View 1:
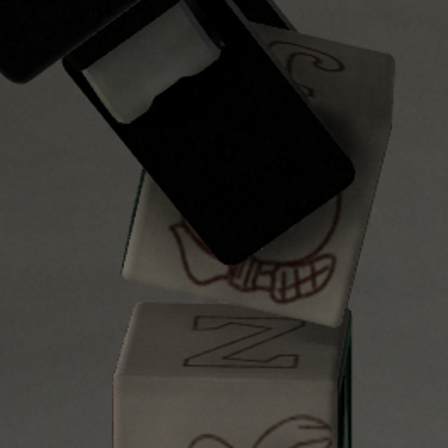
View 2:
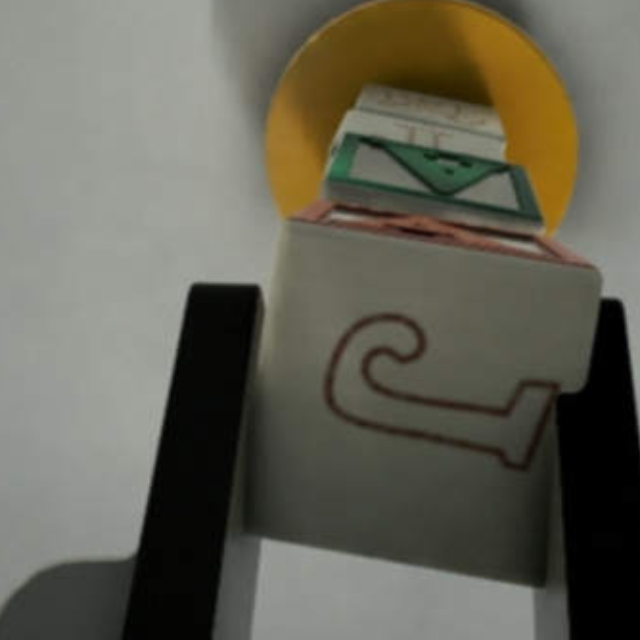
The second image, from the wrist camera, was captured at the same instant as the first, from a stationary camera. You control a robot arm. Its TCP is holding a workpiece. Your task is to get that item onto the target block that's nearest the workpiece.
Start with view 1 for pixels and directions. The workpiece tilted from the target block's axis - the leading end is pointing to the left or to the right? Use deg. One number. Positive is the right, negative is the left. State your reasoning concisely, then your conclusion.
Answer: Leading end at (235, 268)
30 mm back along its center line: (284, 62)
If it were straight, that would be at (233, 56)
The difference has a component of 51.2 px to the right
At about 7.5 px/mm, that's 51.2 / 7.5 = 6.8 mm
Its tail end leans asin(6.8 / 30) = 13° that way, so its leading end points to the left
Answer: -13

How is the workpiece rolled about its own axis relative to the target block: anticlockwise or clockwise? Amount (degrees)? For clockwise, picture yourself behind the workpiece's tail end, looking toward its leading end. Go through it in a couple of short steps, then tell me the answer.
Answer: Across its leading end, its midline runs from (125, 243) to (344, 293)
Matched to the target block, that would run from (126, 241) to (344, 294)
So it's rolled about 2° anticlockwise
Answer: Anticlockwise, 2°

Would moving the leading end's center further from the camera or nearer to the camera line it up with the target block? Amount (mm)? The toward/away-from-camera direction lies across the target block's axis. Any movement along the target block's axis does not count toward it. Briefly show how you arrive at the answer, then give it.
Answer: View 1: leading end at (235, 268), target block at (233, 339)
View 2: leading end at (413, 338), target block at (411, 306)
Let g be the gap along the axis, d the offset away from view 1's camera, and s the offset to the right in view 1
s ≈ 0.3 mm
In view 1 it looks 9.6 mm out along the axis: 0.93 g + 0.36 d = 9.6
In view 2 it looks 0.5 mm across the axis (right is positive): -1.0 d + 0.04 s = 0.5
Solving: g = 10.5 mm, d = -0.5 mm
Answer: Further, 0.5 mm
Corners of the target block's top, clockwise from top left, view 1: (133, 298), (353, 303), (339, 382), (110, 377)
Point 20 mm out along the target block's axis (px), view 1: (232, 200)
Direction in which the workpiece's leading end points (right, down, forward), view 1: [-0.24, 0.91, 0.33]
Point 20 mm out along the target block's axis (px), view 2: (407, 375)
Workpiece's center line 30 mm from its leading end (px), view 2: (415, 405)
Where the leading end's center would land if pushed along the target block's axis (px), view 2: (415, 305)
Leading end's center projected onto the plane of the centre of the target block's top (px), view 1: (235, 340)
